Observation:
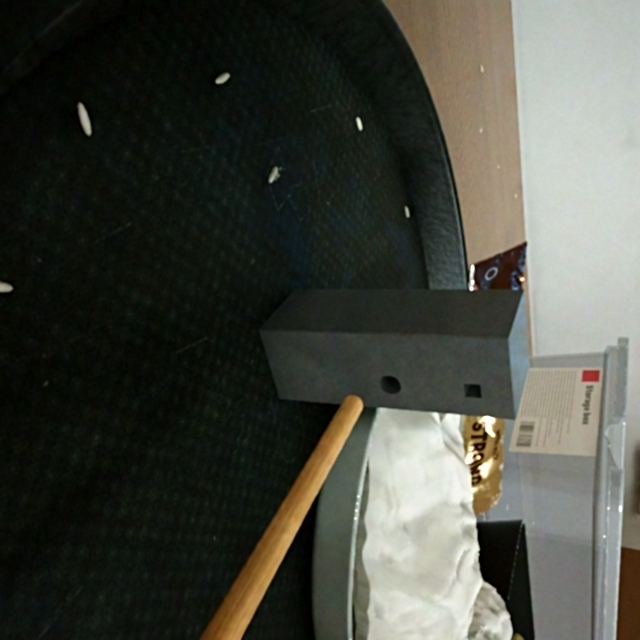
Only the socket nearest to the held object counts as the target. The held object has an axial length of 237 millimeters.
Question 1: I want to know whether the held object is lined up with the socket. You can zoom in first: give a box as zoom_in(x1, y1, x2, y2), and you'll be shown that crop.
zoom_in(310, 350, 420, 460)
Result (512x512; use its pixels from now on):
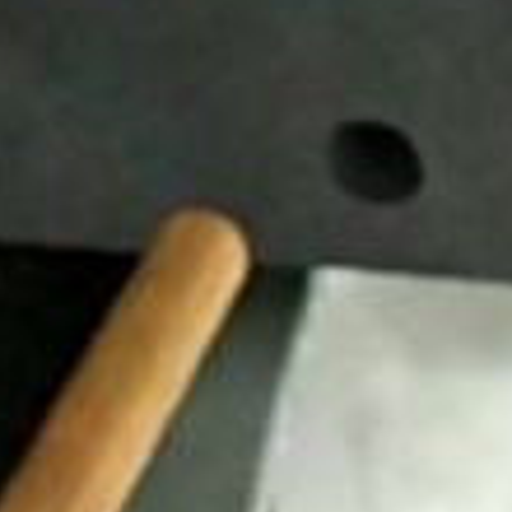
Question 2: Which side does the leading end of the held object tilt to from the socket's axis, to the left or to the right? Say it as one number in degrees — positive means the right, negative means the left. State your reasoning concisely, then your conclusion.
Leading end at [209, 237]
10 mm back along its center line: [148, 344]
If it were straight, that would be at [147, 343]
The difference has a component of 1.7 px to the right
At about 17.58 px/mm, that's 1.7 / 17.58 = 0.1 mm
Its tail end leans asin(0.1 / 10) = 1° that way, so its leading end points to the left
=> -1
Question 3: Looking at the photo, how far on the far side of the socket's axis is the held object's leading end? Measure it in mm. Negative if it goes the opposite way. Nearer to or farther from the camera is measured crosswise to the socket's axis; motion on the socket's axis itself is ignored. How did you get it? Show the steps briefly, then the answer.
Leading end at [209, 237], socket at [373, 162]
Gap along the axis ≈ 9.1 mm
Pushed straight in, it lands at [261, 149]
Its miss has a component of 43.8 px further from the camera
Scale that way ≈ 12.08 px/mm
Offset = 43.8 / 12.08 = 3.6 mm
=> 3.6
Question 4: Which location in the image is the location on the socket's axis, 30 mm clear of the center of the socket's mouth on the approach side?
[198, 491]
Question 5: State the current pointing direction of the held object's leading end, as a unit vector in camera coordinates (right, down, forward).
[0.39, -0.51, 0.76]
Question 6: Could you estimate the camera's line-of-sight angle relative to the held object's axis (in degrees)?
45
